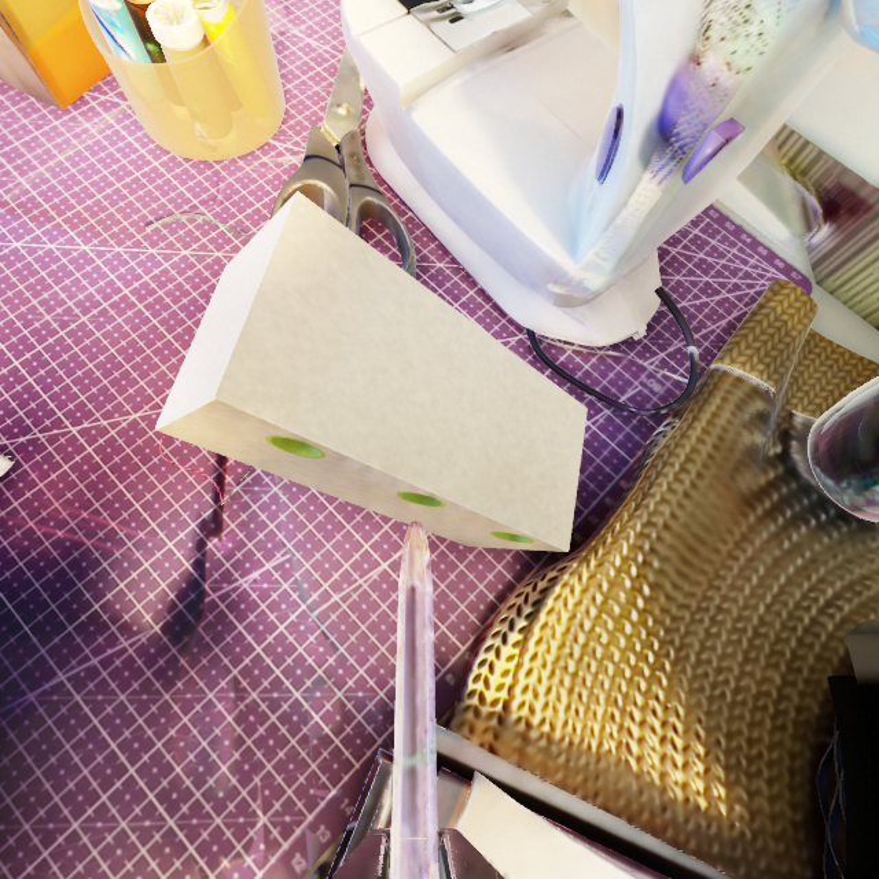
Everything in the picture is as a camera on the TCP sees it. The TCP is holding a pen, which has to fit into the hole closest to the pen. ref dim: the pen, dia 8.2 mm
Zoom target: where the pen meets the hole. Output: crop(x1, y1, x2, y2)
crop(320, 450, 520, 650)
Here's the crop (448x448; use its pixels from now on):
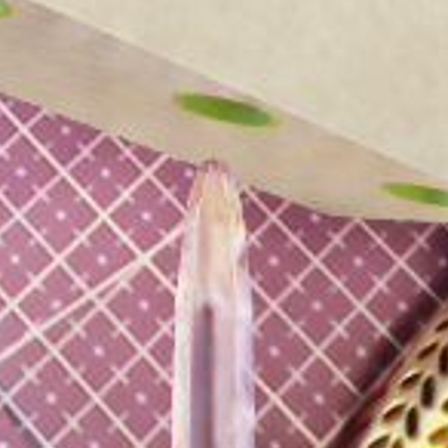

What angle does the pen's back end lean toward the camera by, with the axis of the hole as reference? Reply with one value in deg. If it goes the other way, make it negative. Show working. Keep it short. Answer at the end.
If it were straight, the pen would be seen about 80° from end-on
It's seen about 59° from end-on
Its back end leans 80 - 59 = 21° toward the camera, so its leading end points away from the camera
Final answer: 21

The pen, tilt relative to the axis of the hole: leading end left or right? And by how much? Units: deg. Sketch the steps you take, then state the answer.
Leading end at (214, 158)
20 mm back along its center line: (213, 323)
If it were straight, that would be at (173, 334)
The difference has a component of 35.7 px right
At about 9.18 px/mm, that's 35.7 / 9.18 = 3.9 mm
Its back end leans asin(3.9 / 20) = 11° that way, so its leading end points left
Final answer: left, 11°
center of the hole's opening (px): (226, 110)
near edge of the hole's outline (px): (228, 100)
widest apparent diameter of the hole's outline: 96 px
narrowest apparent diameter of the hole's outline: 21 px
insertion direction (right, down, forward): [0.21, -0.92, 0.33]
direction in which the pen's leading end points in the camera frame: [-0.03, -0.76, 0.65]
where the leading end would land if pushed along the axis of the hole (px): (225, 110)
